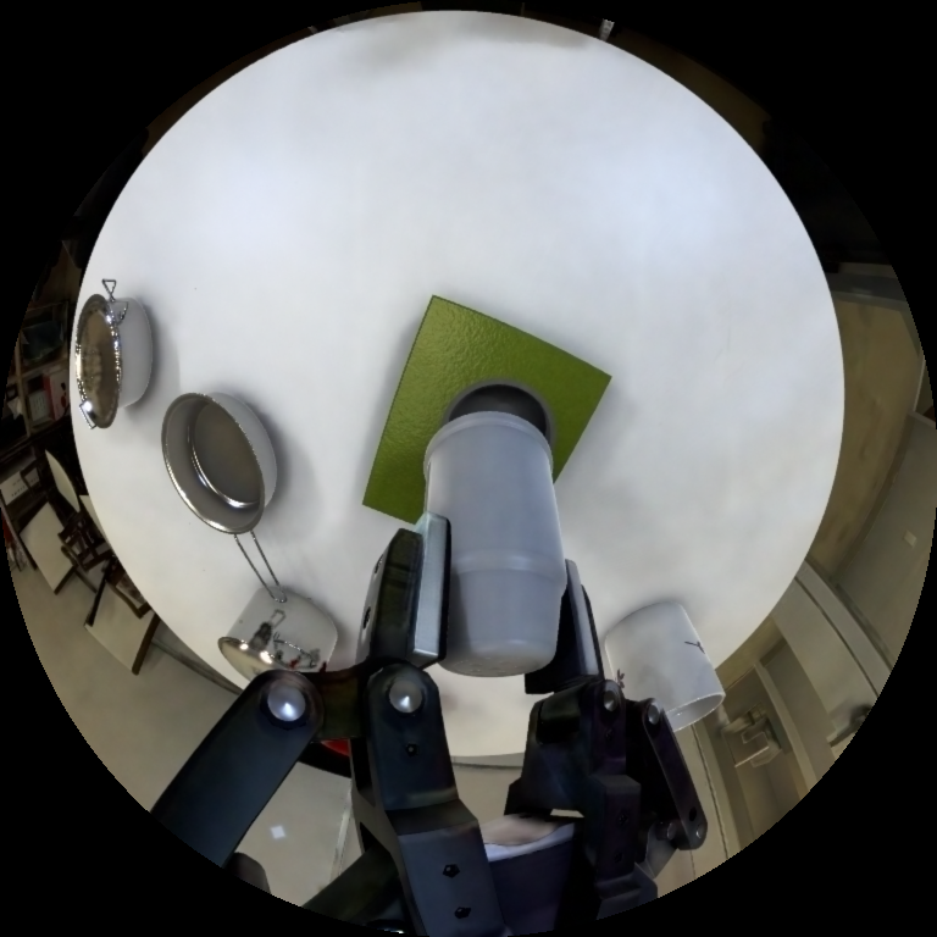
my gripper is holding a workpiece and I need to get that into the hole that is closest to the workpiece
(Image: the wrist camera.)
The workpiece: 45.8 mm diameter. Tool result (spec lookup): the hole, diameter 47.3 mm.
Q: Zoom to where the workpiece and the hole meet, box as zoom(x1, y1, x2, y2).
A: zoom(330, 210, 810, 690)
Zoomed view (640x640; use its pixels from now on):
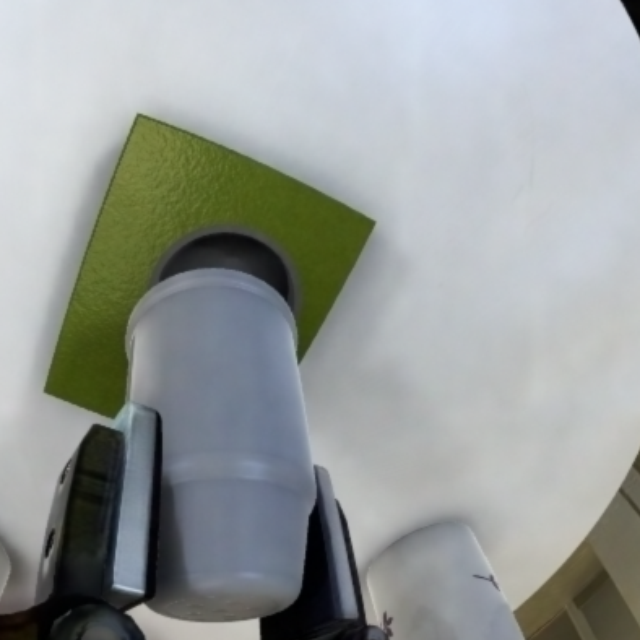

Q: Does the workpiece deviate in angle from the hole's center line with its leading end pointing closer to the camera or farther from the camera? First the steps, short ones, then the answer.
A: If it were straight, the workpiece would be seen about 24° from end-on
It's seen about 41° from end-on
Its tail end leans 41 - 24 = 17° farther from the camera, so its leading end points closer to the camera
=> closer

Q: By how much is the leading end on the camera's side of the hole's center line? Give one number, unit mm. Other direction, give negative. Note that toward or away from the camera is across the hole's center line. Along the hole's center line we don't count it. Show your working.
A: Leading end at (211, 338), hole at (225, 301)
Gap along the axis ≈ 30.3 mm
Pushed straight in, it lands at (210, 301)
Its miss has a component of 1.7 px closer to the camera
Scale that way ≈ 2.8 px/mm
Offset = 1.7 / 2.8 = 0.6 mm
=> 0.6

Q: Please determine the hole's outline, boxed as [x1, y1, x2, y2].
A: [155, 232, 294, 363]

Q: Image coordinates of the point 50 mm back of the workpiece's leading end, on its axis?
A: (218, 506)

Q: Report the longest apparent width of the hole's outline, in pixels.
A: 139 px

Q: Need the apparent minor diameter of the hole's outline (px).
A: 131 px

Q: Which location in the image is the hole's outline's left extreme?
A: (155, 307)

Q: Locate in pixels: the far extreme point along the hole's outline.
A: (229, 363)

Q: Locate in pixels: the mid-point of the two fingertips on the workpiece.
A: (211, 454)

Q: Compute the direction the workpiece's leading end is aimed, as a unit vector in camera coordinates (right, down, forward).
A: [0.01, -0.66, 0.75]

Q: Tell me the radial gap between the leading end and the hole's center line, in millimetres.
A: 5.1 mm
